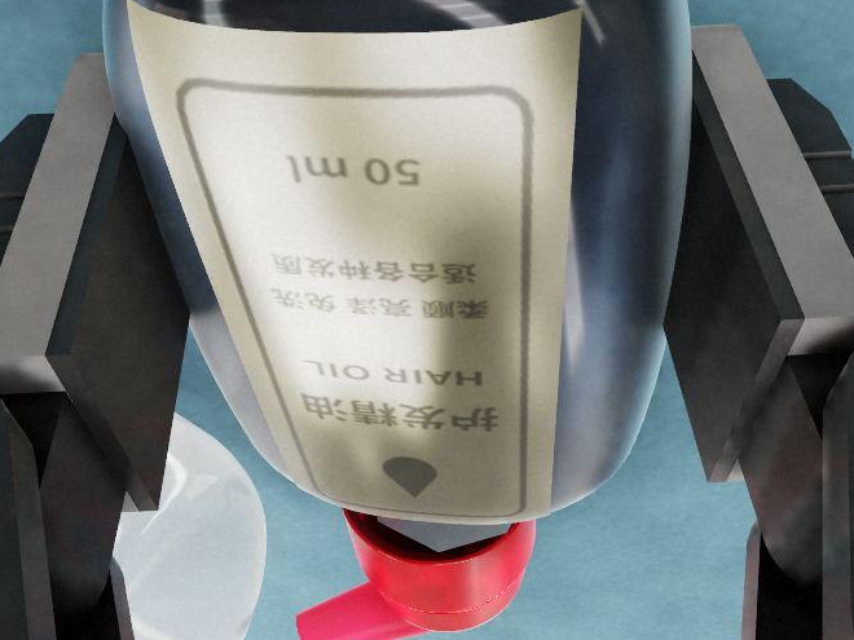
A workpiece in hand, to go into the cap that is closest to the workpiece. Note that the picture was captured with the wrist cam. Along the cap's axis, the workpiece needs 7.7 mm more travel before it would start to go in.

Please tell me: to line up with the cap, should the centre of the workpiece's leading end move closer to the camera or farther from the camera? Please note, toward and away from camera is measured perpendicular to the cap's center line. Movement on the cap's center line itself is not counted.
farther
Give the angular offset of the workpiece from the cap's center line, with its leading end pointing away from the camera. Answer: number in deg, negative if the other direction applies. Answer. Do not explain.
+5
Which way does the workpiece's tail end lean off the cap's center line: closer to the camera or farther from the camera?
closer
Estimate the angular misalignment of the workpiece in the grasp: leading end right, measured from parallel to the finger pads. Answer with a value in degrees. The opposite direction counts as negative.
+3
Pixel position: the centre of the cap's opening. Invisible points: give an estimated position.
[436, 475]
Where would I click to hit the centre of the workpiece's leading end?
[449, 470]
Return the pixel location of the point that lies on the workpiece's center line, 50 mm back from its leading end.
[421, 238]
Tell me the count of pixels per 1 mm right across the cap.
6.3
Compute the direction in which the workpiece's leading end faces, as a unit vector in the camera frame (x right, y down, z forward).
[0.07, 0.62, 0.78]
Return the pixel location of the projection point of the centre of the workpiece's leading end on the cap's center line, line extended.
[431, 446]
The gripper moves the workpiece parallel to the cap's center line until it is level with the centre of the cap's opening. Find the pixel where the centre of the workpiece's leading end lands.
[453, 498]
